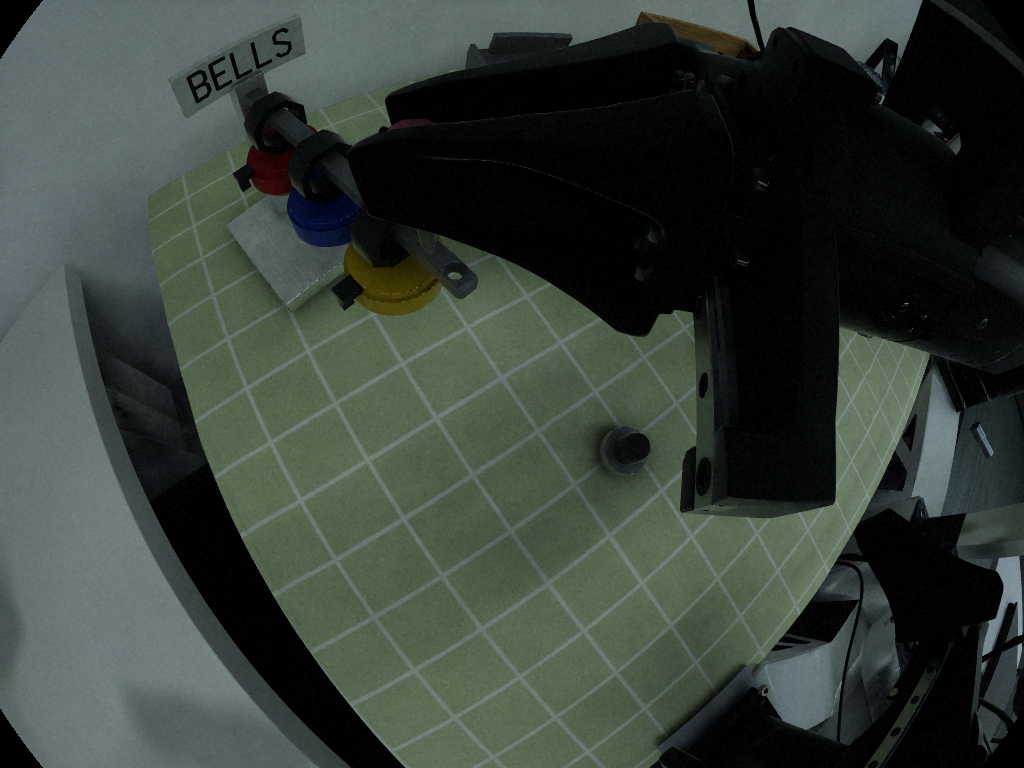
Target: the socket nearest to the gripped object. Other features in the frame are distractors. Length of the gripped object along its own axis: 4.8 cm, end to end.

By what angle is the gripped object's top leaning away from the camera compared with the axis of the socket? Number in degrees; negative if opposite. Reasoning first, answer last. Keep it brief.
Leading end at x=430, y=252
10 mm back along its center line: x=426, y=232
If it were straight, that would be at x=430, y=233
The difference has a component of 0.5 px farther from the camera
At about 2.55 px/mm, that's 0.5 / 2.55 = 0.2 mm
Its top leans asin(0.2 / 10) = 1° that way, so its leading end points closer to the camera
Answer: 1

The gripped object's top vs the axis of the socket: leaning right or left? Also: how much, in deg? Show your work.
Leading end at x=430, y=252
10 mm back along its center line: x=426, y=232
If it were straight, that would be at x=430, y=233
The difference has a component of 4.1 px left
At about 3.25 px/mm, that's 4.1 / 3.25 = 1.3 mm
Its top leans asin(1.3 / 10) = 7° that way, so its leading end points right
Answer: Left, 7°

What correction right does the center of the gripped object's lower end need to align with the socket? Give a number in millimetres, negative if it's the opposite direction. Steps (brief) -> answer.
Leading end at x=430, y=252, socket at x=455, y=270
Gap along the axis ≈ 9.1 mm
Pushed straight in, it lands at x=430, y=267
Its miss has a component of 25.7 px left
Scale that way ≈ 2.89 px/mm
Offset = 25.7 / 2.89 = 8.9 mm
Answer: 8.9

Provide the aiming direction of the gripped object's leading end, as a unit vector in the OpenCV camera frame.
[-0.05, 0.32, 0.95]
